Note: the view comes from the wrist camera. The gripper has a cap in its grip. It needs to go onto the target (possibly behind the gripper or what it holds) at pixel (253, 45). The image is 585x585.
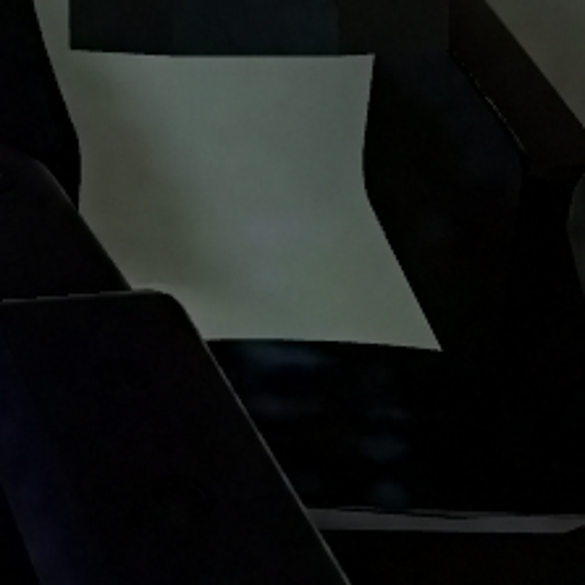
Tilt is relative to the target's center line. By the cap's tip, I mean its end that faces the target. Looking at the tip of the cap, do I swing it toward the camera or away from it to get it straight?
Toward
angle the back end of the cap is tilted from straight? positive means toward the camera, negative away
+21°
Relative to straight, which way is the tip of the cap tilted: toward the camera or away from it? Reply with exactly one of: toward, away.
away
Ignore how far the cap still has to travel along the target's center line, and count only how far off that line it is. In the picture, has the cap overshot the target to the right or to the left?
It has overshot to the right.
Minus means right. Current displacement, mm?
-1.7 mm
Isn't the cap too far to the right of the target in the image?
Yes
